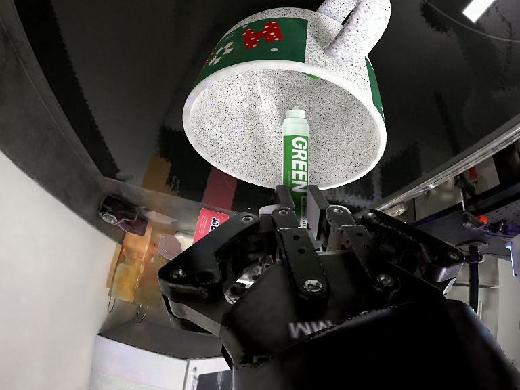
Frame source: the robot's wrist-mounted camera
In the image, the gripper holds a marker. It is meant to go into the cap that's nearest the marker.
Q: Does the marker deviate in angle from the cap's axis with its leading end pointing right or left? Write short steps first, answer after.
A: Leading end at x=295, y=106
50 mm back along its center line: x=295, y=179
If it were straight, that would be at x=267, y=172
The difference has a component of 27.5 px right
At about 1.44 px/mm, that's 27.5 / 1.44 = 19.1 mm
Its tail end leans asin(19.1 / 50) = 22° that way, so its leading end points left
Answer: left
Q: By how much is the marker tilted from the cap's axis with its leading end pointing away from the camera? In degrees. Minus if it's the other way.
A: 11
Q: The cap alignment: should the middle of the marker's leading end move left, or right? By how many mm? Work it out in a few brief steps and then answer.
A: Leading end at x=295, y=106, cap at x=309, y=74
Gap along the axis ≈ 25.3 mm
Pushed straight in, it lands at x=309, y=73
Its miss has a component of 0.6 px left
Scale that way ≈ 1.46 px/mm
Offset = 0.6 / 1.46 = 0.4 mm
Answer: right, 0.4 mm
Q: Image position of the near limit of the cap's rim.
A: x=310, y=73
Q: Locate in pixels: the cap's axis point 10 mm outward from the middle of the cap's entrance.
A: x=304, y=87
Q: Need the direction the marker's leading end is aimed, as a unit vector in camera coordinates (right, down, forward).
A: [0.00, -0.99, -0.12]
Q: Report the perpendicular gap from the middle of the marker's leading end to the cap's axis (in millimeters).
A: 4.4 mm
